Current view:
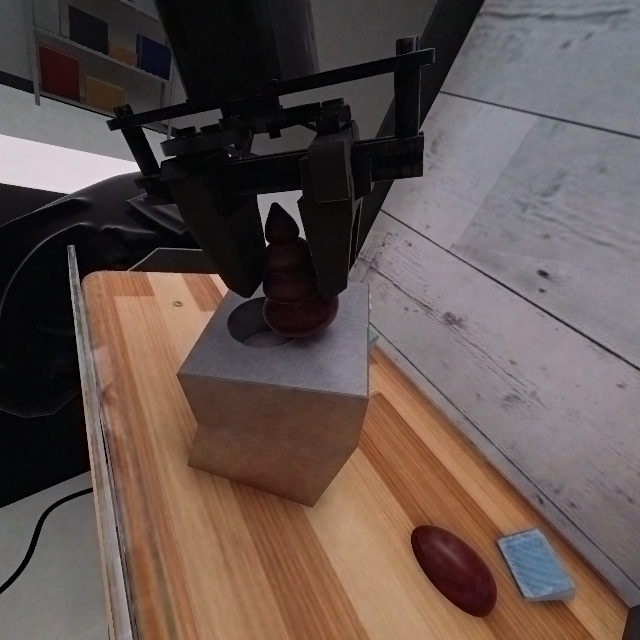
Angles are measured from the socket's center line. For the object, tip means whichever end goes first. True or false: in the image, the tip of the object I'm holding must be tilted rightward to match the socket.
False
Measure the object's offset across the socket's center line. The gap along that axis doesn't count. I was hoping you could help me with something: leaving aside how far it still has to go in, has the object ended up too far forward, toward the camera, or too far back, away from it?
forward
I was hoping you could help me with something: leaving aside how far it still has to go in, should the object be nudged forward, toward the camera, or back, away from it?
back
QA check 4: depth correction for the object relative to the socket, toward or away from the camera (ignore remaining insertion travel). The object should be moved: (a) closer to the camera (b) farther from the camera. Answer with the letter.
b
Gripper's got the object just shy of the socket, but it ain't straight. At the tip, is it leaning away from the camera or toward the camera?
Toward
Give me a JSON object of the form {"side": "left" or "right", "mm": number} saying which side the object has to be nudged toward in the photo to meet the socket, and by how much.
{"side": "left", "mm": 17.3}
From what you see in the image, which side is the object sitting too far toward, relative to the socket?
The right
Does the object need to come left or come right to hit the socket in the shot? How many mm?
Left, 17.3 mm
